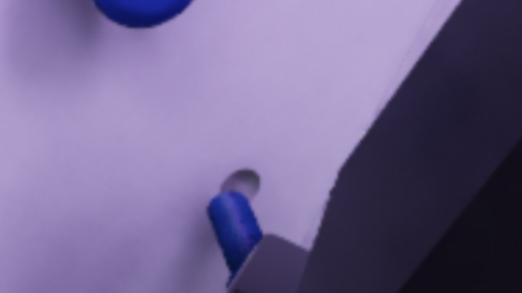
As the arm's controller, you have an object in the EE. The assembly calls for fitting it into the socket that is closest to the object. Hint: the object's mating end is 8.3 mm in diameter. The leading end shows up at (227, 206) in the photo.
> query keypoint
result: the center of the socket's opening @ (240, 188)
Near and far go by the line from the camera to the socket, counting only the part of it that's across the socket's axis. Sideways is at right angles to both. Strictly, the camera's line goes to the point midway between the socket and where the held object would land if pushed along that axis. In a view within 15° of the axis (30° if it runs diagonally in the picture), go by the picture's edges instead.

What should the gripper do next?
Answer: Swing the object's tail end 9° to the right, pivoting on its leading end. Shift the object 4 mm to the right and 5 mm further from the camera. Then guide it straight in.
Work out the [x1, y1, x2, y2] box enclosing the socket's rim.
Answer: [220, 169, 260, 207]
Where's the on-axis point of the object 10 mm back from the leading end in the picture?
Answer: (243, 241)
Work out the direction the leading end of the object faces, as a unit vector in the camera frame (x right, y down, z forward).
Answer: [-0.34, -0.54, 0.77]
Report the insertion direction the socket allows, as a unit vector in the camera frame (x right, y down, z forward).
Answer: [-0.47, -0.44, 0.76]
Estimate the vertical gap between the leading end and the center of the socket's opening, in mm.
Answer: 7 mm
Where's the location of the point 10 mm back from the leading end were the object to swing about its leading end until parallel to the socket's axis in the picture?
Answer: (250, 236)
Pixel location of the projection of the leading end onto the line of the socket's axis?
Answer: (255, 208)
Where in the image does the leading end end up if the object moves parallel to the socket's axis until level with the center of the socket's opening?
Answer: (212, 186)
